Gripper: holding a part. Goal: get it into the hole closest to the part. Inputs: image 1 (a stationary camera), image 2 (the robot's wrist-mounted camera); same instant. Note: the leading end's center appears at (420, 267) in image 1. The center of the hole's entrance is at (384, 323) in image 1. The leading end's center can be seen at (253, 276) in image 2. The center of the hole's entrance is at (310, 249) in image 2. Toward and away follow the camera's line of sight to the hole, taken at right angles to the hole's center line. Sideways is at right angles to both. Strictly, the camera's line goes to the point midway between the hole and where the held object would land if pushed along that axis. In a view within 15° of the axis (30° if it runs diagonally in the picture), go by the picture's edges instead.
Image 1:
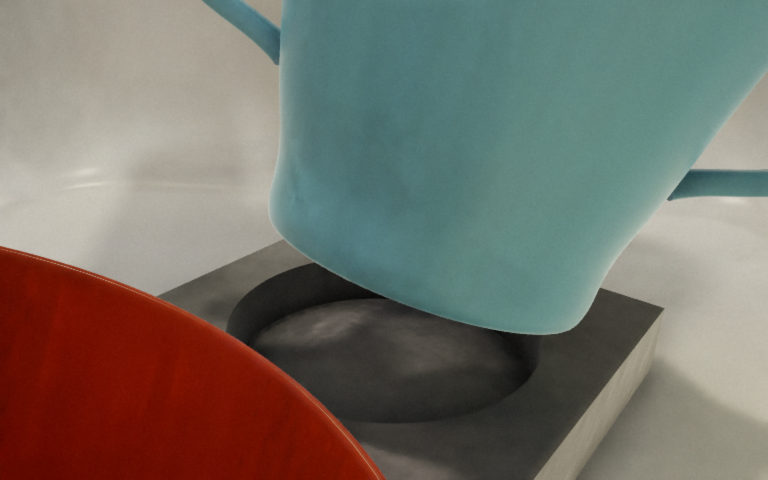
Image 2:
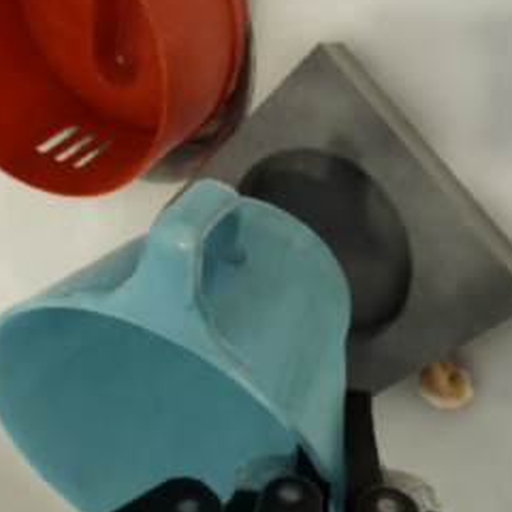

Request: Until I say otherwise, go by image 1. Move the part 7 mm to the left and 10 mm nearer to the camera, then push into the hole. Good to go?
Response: No. That move goes the wrong way. Tilt the part's back end 16 degrees to the left and 12 degrees nearer to the camera, pivoting on its leading end. Shift the part 7 mm to the left and 10 mm further from the camera. Then guide it straight in.
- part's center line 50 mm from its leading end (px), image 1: (504, 35)
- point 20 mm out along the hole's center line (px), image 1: (388, 246)
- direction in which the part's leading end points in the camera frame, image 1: [-0.32, 0.92, 0.21]
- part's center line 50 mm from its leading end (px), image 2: (178, 405)
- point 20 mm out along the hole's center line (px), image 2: (282, 269)
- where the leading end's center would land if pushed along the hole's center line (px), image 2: (283, 256)
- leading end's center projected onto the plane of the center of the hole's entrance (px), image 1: (415, 347)
